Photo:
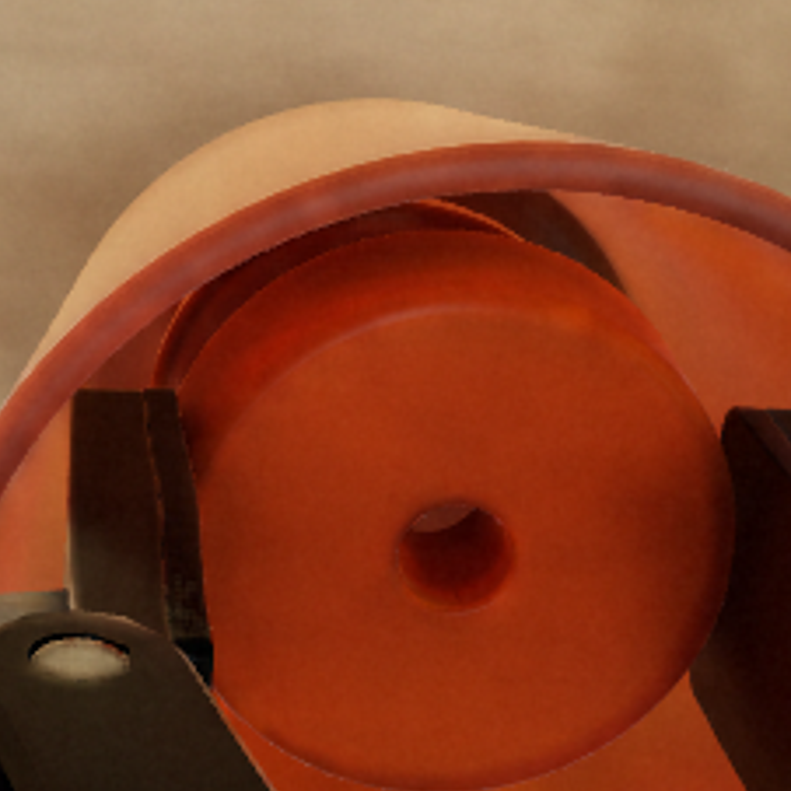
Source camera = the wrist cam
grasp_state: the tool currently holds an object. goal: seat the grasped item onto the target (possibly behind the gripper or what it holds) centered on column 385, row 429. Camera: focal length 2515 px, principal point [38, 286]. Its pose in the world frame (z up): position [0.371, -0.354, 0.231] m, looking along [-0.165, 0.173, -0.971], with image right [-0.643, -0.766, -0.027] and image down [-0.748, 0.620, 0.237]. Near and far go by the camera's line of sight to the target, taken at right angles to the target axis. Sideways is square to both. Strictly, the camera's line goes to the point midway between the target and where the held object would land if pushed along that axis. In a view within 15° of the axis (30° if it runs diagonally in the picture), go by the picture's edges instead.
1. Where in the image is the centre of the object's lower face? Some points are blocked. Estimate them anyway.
[427, 483]

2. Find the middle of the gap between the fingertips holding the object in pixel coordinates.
[434, 529]

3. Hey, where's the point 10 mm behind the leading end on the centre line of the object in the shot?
[453, 549]

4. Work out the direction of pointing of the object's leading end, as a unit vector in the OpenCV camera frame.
[-0.02, -0.36, 0.93]

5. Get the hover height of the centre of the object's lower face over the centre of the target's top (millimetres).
26.7 mm

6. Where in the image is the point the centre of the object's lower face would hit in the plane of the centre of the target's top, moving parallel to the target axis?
[386, 376]

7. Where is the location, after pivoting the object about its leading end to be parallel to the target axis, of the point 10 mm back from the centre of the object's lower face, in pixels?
[447, 531]

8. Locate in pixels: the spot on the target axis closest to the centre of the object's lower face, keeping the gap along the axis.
[426, 543]

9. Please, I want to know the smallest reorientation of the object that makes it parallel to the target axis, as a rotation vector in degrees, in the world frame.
[3, 7, 0]

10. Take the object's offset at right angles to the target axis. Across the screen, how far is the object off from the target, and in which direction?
1.5 mm to the right

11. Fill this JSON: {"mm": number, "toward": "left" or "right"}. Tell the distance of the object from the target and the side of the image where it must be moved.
{"mm": 1.5, "toward": "left"}

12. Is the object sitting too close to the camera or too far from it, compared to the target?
Too close

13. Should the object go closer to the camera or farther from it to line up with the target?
Farther

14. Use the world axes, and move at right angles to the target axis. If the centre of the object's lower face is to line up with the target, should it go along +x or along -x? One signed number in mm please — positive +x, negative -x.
-3.4

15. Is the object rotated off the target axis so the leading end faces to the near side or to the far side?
near side

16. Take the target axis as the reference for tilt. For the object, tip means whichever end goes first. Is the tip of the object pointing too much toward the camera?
Yes

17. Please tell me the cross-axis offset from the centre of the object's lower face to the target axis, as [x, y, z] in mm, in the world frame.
[-3.4, 2.7, 0.0]
